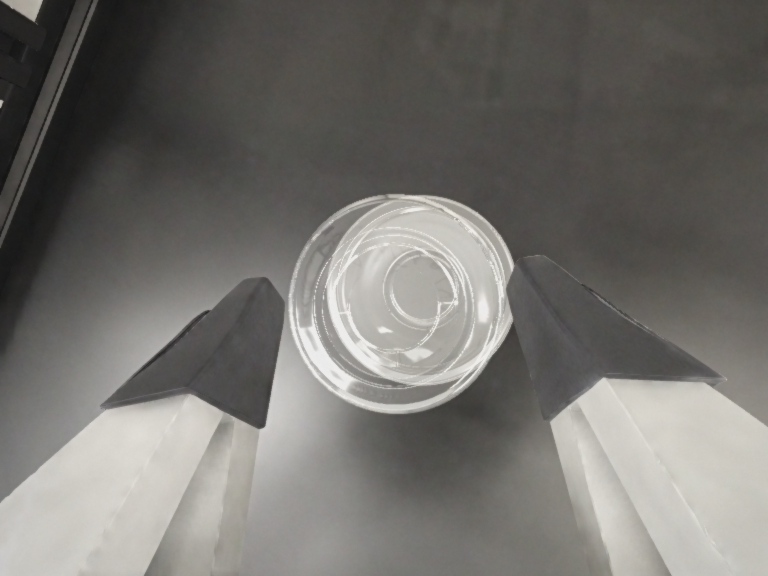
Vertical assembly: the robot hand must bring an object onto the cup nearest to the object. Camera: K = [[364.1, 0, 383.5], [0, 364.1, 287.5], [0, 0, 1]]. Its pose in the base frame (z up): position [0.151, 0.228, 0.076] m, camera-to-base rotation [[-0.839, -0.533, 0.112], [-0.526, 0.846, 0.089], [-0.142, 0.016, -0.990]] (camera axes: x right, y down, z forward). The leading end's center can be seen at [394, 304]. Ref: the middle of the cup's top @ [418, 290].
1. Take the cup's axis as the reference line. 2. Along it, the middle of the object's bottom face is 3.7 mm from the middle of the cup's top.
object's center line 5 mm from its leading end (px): [392, 306]
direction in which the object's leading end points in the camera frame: [0.08, -0.03, 1.00]
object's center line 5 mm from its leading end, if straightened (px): [391, 306]
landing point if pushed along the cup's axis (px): [395, 303]
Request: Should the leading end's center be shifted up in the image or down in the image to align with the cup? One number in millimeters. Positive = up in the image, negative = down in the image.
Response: 3.0
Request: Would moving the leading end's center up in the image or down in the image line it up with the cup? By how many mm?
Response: up, 3.0 mm
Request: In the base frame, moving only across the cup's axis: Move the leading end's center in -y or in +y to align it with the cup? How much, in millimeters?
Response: -y, 5.3 mm
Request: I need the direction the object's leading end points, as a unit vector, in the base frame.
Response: [0.06, 0.02, -1.00]
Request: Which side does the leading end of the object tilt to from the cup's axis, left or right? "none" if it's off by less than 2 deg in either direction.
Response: left
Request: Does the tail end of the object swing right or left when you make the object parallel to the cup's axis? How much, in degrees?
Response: left, 3 deg
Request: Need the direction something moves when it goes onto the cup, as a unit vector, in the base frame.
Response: [0.00, 0.00, -1.00]
